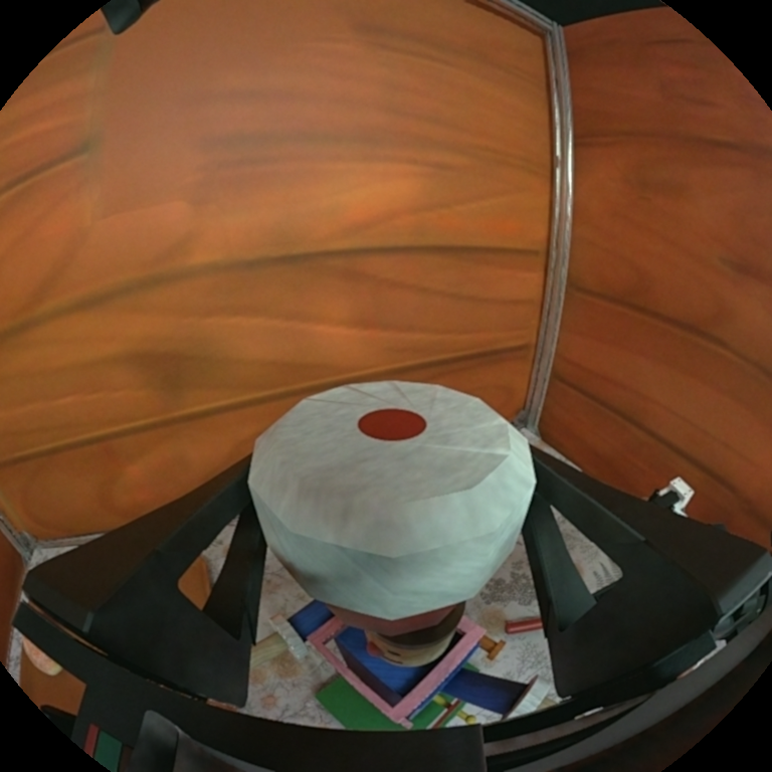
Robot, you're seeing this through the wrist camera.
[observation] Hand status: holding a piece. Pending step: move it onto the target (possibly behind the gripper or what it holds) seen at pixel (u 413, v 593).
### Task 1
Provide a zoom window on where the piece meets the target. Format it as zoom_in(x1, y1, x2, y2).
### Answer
zoom_in(190, 380, 570, 760)
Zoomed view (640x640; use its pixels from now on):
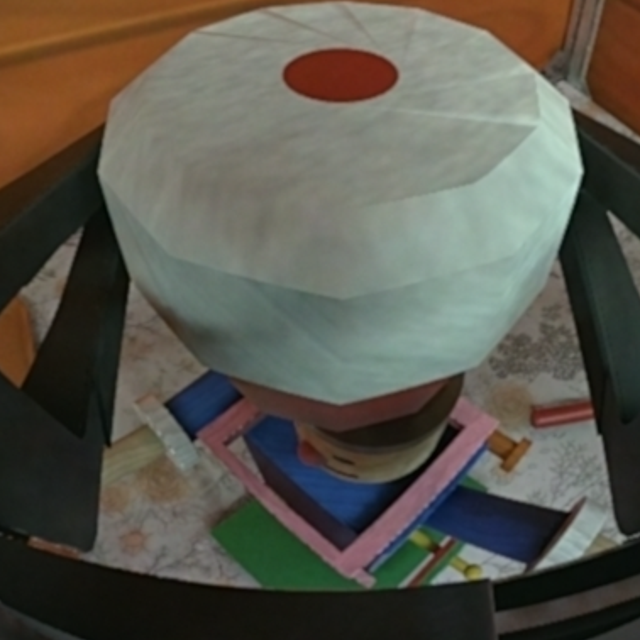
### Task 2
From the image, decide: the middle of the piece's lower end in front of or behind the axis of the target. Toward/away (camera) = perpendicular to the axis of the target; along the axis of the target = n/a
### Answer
In front
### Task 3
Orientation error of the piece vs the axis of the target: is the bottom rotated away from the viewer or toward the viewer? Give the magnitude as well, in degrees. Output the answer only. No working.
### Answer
Toward, 6 degrees
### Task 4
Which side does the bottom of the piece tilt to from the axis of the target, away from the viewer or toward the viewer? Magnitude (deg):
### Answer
Toward, 6 degrees
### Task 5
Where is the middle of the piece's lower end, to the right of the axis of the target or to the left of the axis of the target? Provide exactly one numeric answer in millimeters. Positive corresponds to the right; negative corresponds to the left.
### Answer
-9.6
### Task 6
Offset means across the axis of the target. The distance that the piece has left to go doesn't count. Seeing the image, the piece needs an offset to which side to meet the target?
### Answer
The right
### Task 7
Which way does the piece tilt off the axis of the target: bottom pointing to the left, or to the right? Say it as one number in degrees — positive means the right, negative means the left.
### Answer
0
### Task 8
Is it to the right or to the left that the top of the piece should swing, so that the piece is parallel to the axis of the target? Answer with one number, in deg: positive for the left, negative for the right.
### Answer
0
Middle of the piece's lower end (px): (338, 314)
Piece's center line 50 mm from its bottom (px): (340, 127)
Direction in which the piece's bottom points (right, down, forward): [0.00, 0.93, 0.37]
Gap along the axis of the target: 24.4 mm
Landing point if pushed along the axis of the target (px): (338, 361)
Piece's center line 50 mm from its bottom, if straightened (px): (339, 149)
